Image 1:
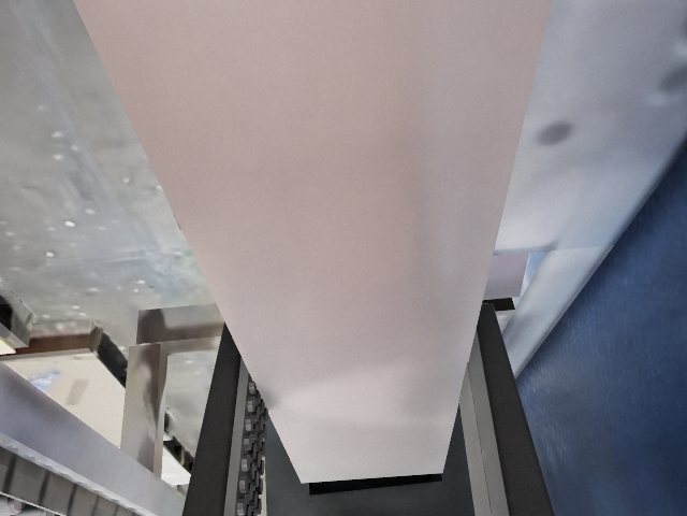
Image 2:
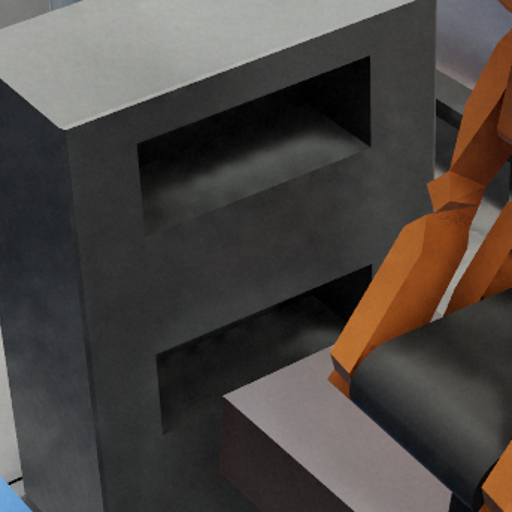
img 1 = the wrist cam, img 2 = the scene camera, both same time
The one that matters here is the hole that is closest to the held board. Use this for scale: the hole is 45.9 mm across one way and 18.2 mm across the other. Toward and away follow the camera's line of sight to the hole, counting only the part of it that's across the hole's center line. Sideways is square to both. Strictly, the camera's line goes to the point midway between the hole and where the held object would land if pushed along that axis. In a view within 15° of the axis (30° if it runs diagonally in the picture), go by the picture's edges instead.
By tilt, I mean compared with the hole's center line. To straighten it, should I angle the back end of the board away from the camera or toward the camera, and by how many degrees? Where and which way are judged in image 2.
Toward the camera, 6 degrees
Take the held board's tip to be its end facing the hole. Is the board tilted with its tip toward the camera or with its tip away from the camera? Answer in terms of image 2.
It's tilted 6° with its tip toward the camera.
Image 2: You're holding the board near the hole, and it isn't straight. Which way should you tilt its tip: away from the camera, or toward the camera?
away
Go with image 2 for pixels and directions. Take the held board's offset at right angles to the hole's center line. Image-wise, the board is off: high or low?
High
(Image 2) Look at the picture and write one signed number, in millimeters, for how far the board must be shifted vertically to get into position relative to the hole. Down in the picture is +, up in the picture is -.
+2 mm
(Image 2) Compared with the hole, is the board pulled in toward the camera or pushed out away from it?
Pushed out
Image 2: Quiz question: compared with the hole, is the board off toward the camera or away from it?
Away from it
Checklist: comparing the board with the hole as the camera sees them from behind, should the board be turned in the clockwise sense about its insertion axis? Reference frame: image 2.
No
